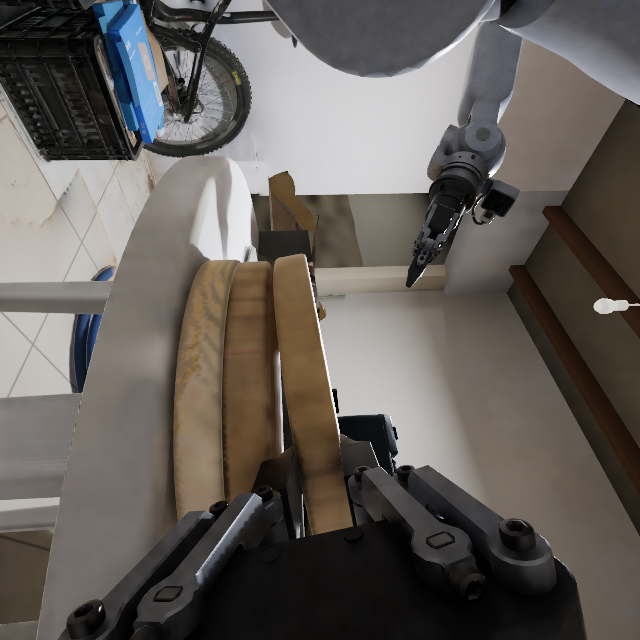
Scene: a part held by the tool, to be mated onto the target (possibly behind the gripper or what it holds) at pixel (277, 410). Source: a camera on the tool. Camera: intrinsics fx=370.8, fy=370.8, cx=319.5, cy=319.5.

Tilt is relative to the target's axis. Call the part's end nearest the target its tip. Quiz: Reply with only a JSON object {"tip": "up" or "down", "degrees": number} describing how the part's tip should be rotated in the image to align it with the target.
{"tip": "up", "degrees": 7.0}
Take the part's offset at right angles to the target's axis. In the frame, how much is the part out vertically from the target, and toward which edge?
1.1 mm, toward the top edge
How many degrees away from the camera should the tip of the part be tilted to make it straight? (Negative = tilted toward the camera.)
-6.2°
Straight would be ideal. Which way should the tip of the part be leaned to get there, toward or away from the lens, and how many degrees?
Toward the lens, 6.2°
